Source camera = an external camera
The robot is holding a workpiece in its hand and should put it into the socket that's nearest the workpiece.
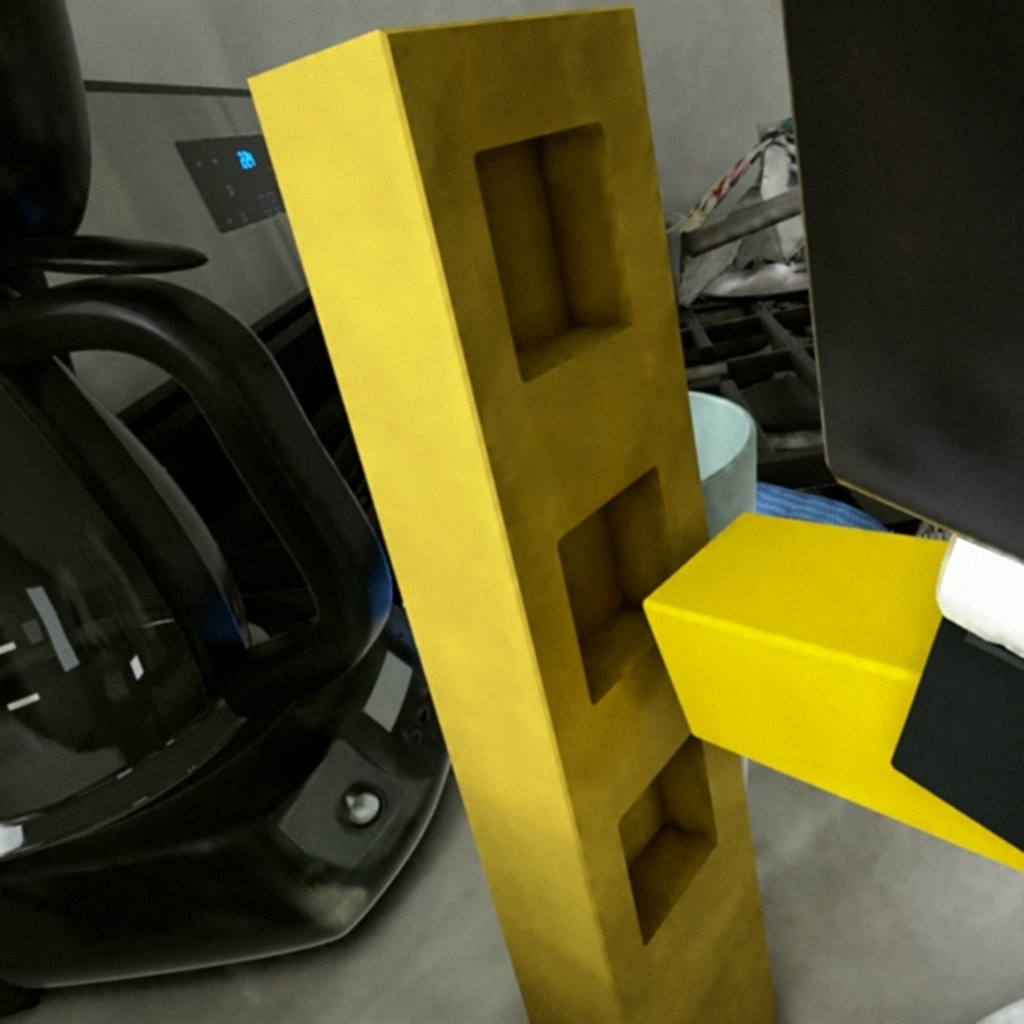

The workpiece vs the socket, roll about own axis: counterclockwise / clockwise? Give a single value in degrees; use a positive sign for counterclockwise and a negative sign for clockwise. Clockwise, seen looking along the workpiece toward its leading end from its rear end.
8

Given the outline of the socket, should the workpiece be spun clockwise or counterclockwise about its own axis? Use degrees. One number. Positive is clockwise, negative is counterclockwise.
8

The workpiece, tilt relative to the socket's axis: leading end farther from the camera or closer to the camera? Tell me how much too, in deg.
12° farther

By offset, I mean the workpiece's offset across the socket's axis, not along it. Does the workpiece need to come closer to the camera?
Yes.

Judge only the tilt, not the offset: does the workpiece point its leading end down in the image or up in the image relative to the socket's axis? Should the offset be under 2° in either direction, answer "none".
up

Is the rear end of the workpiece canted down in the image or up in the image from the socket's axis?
down

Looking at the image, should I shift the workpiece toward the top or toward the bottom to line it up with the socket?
Shift it toward the top of the image.

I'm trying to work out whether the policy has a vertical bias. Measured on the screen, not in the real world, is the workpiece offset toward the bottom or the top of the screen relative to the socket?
Bottom

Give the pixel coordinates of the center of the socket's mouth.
[625, 582]

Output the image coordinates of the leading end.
[717, 622]

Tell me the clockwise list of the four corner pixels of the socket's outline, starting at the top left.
[555, 540], [657, 463], [681, 616], [592, 708]

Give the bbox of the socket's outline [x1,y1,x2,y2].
[555, 463, 681, 708]

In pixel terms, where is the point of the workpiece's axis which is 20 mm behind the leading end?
[822, 651]

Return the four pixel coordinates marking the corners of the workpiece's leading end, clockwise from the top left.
[637, 601], [743, 508], [784, 640], [690, 737]

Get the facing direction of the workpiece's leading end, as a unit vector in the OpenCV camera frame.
[-0.59, -0.11, 0.80]

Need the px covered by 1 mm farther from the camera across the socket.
3.4

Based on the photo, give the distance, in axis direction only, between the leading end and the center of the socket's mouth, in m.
0.009

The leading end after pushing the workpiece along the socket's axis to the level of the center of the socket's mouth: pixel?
[667, 612]

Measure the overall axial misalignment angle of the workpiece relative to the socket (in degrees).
13
